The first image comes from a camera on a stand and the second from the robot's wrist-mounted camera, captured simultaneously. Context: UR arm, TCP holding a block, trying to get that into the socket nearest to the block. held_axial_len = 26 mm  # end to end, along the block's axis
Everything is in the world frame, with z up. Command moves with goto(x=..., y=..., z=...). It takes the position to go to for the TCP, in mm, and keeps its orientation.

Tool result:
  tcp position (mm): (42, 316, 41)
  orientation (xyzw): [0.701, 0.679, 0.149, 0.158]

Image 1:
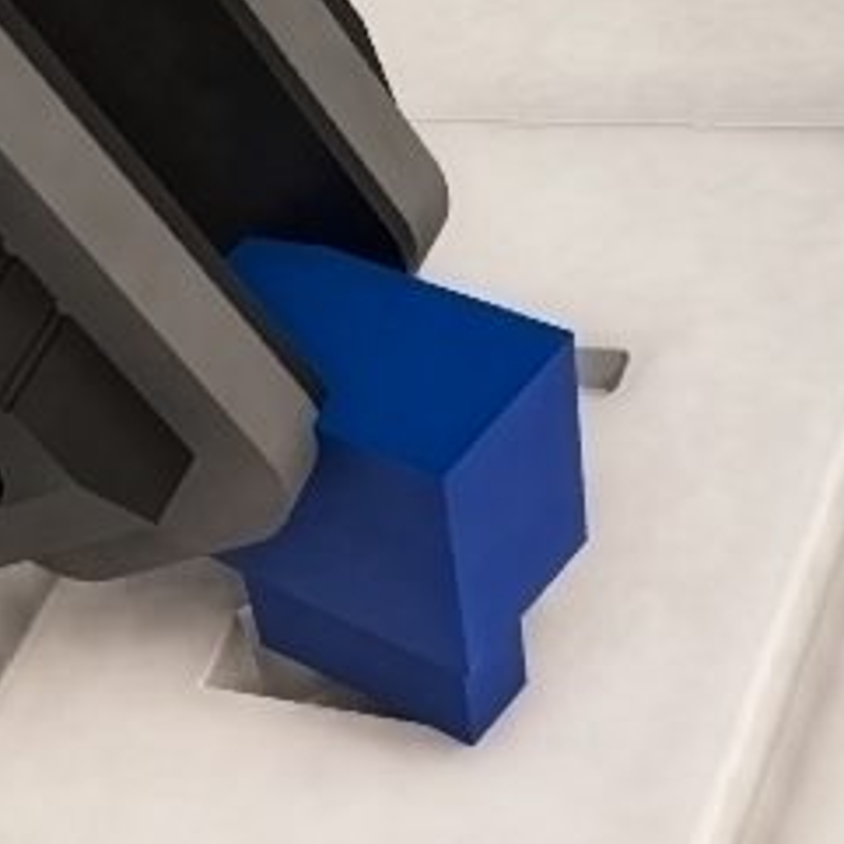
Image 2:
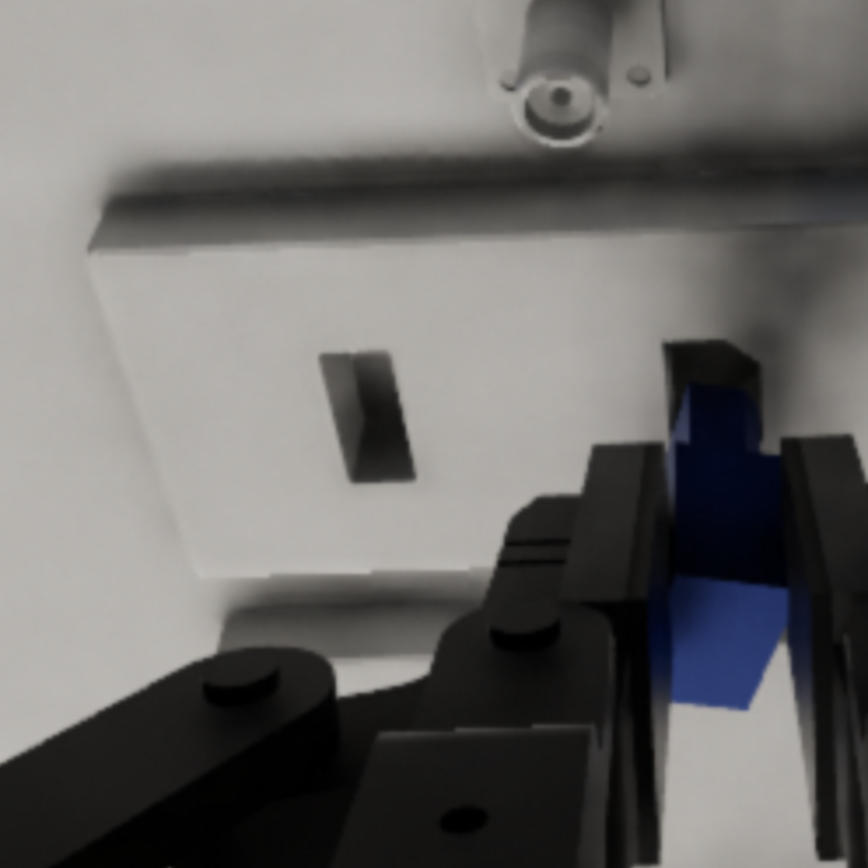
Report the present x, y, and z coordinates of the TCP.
(42, 316, 41)
